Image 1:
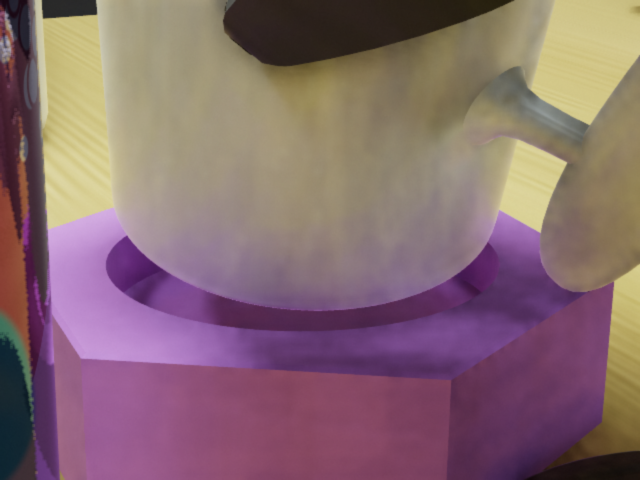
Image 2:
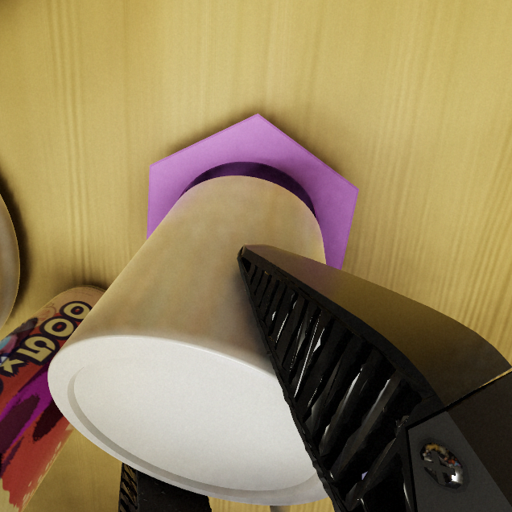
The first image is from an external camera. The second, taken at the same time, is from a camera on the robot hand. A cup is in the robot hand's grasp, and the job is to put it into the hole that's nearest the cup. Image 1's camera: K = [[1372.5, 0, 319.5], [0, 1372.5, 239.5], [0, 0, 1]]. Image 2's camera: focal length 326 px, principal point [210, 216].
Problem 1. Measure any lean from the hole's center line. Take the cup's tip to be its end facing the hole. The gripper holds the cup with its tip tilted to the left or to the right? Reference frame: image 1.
The tip is tilted to the left.

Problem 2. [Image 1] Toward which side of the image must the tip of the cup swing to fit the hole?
Right

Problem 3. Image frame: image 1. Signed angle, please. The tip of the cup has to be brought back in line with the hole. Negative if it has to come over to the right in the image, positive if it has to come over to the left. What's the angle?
-5°

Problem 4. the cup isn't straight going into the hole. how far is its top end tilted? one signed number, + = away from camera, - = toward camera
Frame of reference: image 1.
-18°

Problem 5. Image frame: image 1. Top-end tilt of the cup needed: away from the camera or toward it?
The top end needs tilting 18° away from the camera.
